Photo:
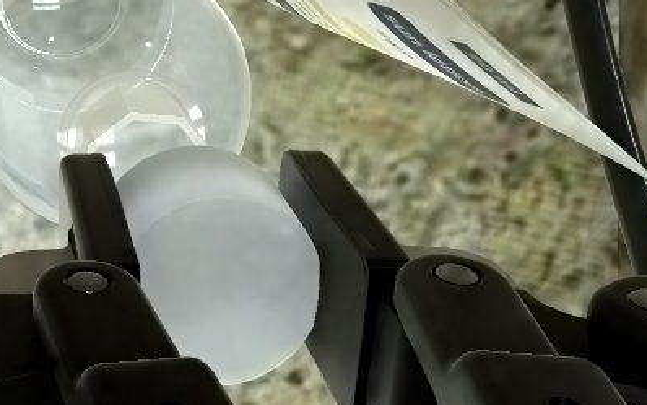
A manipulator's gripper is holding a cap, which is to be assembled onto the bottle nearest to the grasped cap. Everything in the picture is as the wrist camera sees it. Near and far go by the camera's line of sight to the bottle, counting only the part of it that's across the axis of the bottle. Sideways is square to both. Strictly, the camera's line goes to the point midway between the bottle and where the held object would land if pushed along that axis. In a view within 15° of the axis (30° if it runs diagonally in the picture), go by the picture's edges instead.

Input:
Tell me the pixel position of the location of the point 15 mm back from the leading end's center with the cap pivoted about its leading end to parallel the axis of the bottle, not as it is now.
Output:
(213, 281)
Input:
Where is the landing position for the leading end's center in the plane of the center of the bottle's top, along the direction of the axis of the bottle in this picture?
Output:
(158, 169)
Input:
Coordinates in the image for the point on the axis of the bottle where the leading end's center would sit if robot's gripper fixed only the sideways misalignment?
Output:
(179, 243)
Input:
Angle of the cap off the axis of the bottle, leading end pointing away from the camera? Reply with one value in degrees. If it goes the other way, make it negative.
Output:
-1
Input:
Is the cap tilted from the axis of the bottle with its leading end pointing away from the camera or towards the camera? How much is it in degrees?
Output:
towards, 1°
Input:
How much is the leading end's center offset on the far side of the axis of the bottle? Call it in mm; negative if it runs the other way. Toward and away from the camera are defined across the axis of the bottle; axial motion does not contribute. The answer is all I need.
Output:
-0.2
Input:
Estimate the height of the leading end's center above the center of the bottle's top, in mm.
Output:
28.1 mm
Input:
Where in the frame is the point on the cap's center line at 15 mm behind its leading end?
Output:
(213, 283)
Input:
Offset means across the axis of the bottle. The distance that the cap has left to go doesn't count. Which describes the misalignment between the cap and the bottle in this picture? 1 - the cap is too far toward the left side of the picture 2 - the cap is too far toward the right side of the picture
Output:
2
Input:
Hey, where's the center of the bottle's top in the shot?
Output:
(148, 175)
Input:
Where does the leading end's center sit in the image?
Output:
(191, 236)
